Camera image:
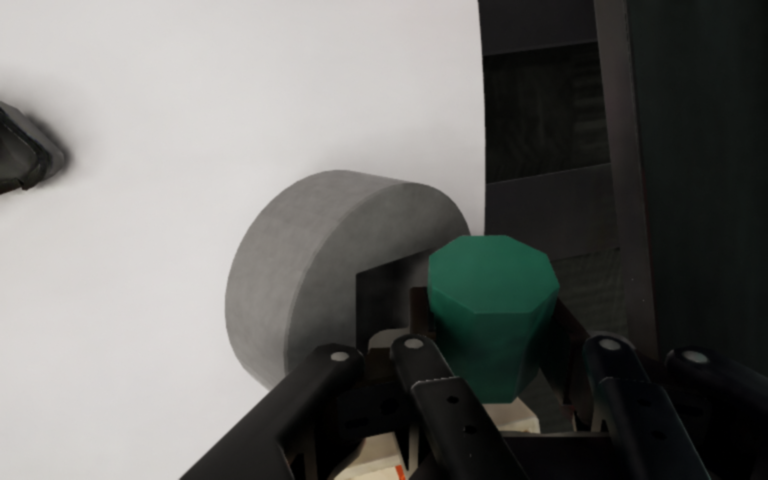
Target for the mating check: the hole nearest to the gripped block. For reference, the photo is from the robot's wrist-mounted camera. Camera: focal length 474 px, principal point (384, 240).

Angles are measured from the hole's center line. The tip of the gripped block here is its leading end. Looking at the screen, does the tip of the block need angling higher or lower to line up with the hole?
Lower
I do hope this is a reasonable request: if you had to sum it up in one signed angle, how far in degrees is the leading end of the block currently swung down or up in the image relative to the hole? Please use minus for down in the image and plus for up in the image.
+9°
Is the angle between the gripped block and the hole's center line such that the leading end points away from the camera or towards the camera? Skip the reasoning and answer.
towards
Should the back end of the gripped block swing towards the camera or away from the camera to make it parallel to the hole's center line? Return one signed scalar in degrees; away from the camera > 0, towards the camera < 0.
-7
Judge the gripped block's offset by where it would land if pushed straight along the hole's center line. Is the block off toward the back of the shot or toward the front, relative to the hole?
Toward the back
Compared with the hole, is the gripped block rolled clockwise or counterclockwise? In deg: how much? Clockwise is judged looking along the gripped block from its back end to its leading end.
13 degrees counterclockwise
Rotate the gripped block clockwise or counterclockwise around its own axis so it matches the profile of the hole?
clockwise
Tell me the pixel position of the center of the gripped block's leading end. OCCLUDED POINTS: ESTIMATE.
(440, 291)
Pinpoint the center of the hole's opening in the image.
(397, 314)
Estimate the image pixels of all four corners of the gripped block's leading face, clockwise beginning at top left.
(425, 256), (461, 233), (453, 319), (421, 345)
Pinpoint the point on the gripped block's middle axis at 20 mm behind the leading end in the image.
(488, 320)
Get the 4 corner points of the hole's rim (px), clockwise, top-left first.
(355, 272), (436, 246), (432, 347), (356, 387)
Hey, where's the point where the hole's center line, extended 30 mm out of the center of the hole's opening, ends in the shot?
(467, 346)
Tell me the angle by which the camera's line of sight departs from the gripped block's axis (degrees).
62
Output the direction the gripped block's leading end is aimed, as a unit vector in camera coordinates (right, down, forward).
[-0.69, -0.40, 0.60]
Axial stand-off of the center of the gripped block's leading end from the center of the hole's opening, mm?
10 mm
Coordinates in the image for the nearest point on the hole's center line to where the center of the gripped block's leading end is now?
(418, 323)
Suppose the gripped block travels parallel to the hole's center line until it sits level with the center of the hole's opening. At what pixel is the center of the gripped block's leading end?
(420, 283)
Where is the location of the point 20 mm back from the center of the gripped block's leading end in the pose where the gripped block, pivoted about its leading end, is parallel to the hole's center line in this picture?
(489, 309)
